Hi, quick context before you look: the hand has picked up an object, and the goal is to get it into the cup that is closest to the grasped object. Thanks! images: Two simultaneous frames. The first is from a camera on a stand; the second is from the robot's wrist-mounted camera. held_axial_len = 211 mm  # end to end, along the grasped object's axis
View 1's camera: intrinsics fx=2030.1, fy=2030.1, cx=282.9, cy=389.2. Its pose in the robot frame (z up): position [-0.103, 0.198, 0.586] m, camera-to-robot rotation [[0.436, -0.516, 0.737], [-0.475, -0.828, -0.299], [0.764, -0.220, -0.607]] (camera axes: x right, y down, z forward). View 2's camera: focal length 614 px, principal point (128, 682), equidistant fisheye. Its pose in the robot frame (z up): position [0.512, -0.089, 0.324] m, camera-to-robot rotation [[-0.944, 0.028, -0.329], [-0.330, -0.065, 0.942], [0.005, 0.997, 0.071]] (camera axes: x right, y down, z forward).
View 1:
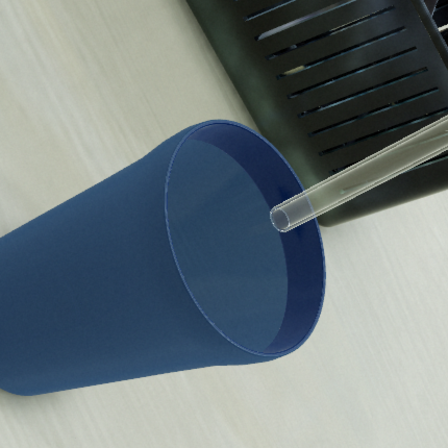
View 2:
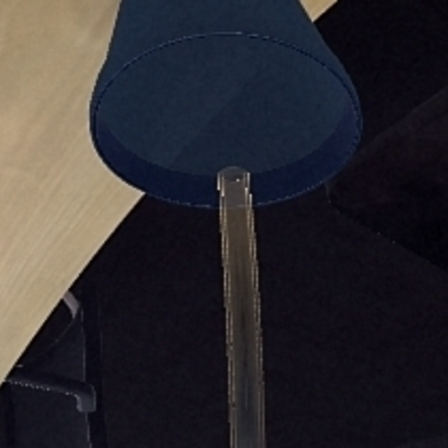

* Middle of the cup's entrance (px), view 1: (249, 237)
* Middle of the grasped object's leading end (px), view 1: (279, 219)
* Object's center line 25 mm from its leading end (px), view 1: (330, 193)
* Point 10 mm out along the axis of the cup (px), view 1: (271, 229)
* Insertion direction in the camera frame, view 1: [-0.76, 0.22, 0.61]
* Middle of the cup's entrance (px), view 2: (227, 132)
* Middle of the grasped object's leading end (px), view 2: (233, 174)
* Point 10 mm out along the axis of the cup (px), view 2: (229, 151)
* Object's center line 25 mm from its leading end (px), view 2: (238, 238)
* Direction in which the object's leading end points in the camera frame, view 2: [-0.01, -0.98, -0.20]
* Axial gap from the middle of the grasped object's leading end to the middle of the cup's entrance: 17.0 mm
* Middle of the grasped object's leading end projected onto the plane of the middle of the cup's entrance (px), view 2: (228, 139)
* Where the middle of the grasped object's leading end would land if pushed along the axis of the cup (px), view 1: (242, 233)
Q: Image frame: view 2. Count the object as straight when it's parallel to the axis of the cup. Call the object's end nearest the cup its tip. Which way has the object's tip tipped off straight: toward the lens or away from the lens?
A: Toward the lens, by 8°.
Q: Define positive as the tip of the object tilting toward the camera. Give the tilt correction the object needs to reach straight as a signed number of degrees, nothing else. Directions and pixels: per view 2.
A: -8
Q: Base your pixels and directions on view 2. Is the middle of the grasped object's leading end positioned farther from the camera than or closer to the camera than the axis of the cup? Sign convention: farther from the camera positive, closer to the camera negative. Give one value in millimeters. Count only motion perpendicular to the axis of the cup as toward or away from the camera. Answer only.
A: 3.7
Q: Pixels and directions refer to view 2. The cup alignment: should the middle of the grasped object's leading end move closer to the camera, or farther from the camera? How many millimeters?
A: 3.7 mm closer
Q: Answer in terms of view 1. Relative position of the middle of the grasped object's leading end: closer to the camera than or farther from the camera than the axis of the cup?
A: Closer
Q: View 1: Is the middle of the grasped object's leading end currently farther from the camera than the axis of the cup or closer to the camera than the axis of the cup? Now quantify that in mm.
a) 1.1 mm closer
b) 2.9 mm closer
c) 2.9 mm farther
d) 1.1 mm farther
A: b
